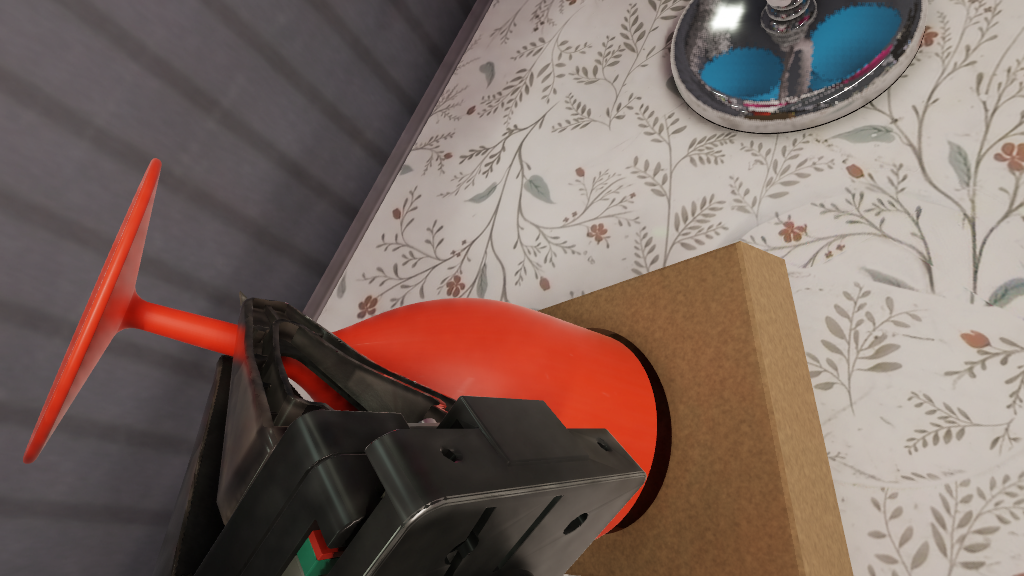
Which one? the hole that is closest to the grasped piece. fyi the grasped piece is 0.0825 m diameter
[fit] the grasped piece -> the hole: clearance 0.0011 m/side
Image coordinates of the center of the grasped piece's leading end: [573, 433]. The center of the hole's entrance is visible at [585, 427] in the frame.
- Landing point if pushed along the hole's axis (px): [595, 433]
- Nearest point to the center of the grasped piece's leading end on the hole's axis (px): [563, 427]
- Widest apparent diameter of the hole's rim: 207 px
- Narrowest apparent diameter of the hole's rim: 153 px
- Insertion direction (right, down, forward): [0.75, 0.16, 0.65]
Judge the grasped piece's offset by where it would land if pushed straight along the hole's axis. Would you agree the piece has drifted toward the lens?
Yes
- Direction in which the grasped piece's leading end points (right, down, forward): [0.76, 0.33, 0.56]
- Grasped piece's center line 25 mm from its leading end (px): [527, 420]
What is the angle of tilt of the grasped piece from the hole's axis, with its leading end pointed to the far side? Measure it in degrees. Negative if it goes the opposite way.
-2
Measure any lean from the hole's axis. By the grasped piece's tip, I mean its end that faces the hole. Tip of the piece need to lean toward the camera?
No
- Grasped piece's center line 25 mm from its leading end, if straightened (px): [528, 433]
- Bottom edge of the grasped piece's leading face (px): [562, 544]
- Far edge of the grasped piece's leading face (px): [508, 433]
